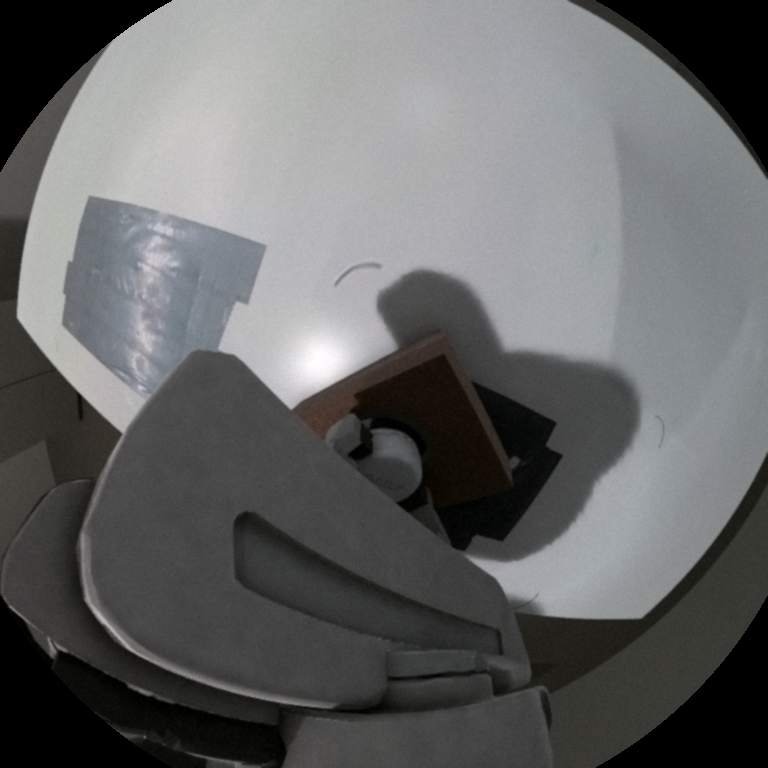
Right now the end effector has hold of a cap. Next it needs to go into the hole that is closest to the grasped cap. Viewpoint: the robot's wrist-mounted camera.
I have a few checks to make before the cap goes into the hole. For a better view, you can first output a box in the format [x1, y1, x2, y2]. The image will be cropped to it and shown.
[300, 350, 470, 520]
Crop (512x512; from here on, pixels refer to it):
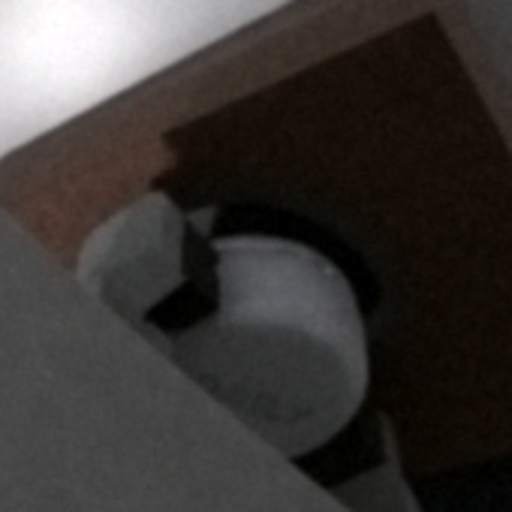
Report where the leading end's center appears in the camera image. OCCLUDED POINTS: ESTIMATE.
(246, 324)
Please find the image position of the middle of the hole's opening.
(261, 299)
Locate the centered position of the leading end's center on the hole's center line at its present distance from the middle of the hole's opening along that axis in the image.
(250, 333)
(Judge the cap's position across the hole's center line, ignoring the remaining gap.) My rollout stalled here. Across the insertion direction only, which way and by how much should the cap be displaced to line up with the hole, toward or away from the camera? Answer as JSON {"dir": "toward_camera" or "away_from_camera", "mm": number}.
{"dir": "away_from_camera", "mm": 1.9}
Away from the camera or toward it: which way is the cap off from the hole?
toward
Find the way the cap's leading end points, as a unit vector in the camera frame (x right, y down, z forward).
[-0.08, -0.45, 0.89]
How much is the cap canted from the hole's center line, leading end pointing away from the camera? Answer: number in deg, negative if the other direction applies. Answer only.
8.1
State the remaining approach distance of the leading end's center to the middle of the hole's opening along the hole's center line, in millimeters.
9.3 mm
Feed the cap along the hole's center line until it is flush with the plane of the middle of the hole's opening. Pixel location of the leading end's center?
(257, 291)
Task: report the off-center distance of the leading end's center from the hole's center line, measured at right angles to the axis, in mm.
2.3 mm
